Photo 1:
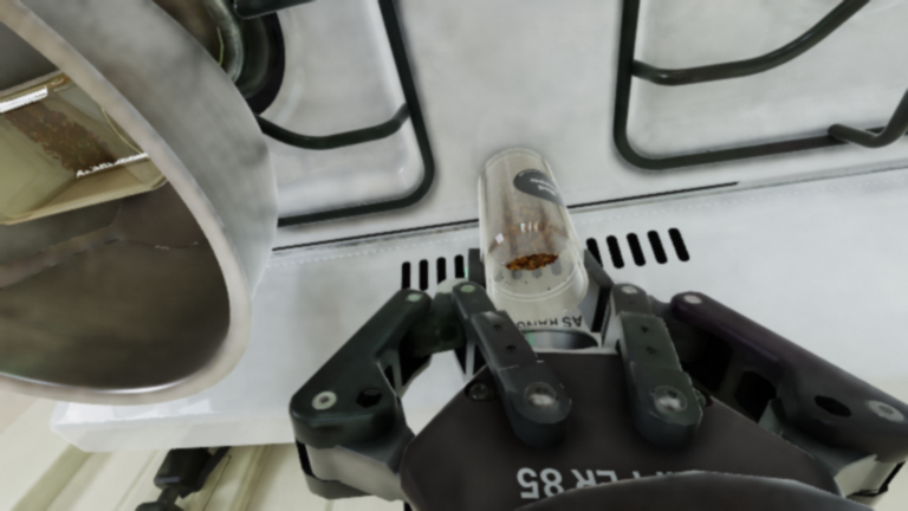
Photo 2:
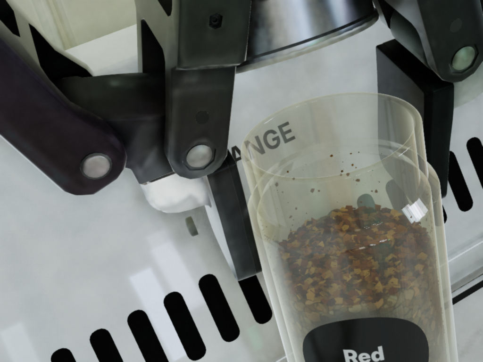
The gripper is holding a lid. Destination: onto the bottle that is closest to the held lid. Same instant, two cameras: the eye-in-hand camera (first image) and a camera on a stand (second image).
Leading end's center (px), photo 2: (280, 48)
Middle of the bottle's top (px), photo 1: (537, 289)
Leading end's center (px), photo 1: (537, 350)
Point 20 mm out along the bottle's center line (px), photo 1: (545, 329)
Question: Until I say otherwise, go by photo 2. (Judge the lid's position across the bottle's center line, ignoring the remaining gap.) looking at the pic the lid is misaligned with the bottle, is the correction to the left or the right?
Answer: to the right
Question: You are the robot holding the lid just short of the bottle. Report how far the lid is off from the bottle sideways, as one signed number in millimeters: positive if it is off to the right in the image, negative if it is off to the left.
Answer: -7 mm
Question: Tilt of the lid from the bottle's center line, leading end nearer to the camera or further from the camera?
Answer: Nearer
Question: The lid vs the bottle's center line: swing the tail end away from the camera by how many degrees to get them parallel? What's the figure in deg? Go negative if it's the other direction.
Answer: -13
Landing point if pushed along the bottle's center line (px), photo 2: (292, 102)
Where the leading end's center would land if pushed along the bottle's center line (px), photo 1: (532, 324)
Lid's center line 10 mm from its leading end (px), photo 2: (267, 4)
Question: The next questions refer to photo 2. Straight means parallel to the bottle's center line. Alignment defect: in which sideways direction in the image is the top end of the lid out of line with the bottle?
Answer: Left
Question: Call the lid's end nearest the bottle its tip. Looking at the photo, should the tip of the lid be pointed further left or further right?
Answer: It should be pointed further left.
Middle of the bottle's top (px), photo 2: (328, 132)
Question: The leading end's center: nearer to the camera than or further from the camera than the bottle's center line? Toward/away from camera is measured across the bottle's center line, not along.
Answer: Further
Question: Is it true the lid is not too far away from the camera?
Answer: No
